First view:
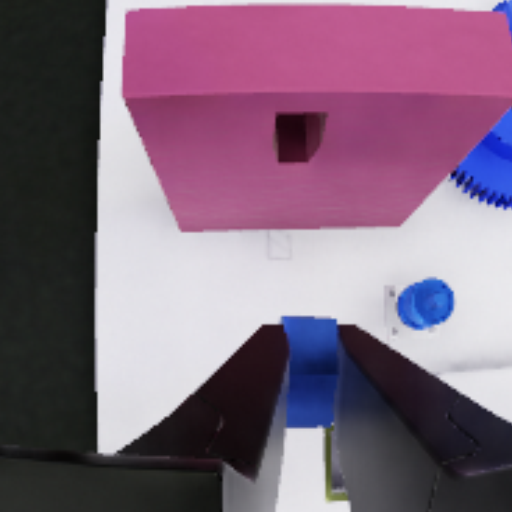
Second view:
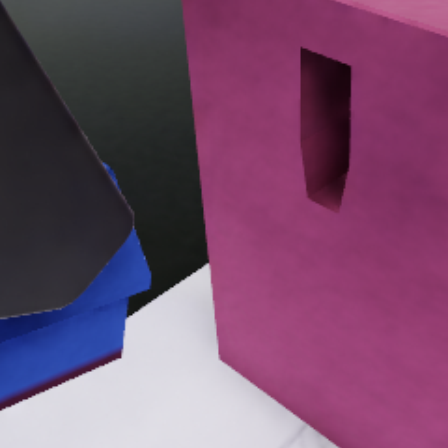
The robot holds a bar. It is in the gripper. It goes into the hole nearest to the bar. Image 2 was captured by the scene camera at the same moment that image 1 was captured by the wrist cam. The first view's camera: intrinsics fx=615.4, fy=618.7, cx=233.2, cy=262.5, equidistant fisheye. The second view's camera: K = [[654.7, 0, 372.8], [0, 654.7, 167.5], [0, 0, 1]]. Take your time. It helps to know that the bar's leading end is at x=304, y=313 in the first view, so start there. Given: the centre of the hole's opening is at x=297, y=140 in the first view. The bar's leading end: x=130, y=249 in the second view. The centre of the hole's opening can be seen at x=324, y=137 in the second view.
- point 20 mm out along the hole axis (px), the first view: x=302, y=236
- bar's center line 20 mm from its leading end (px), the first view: x=306, y=416
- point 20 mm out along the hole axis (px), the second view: x=227, y=193
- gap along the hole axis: 35.1 mm
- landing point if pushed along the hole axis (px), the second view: x=323, y=137
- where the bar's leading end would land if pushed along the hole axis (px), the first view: x=296, y=140

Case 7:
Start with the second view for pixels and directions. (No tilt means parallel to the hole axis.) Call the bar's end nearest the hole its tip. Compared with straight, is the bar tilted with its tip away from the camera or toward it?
It's tilted with its tip away from the camera.

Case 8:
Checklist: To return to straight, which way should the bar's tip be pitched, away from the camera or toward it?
The tip should be pitched 9° toward the camera.

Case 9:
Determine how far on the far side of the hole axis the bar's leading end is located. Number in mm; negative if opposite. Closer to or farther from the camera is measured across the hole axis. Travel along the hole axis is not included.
0.3

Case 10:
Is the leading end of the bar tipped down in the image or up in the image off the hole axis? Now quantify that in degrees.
down, 13 degrees

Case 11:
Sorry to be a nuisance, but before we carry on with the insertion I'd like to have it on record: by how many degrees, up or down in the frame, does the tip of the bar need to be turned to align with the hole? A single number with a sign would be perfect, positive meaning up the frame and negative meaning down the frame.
+13°
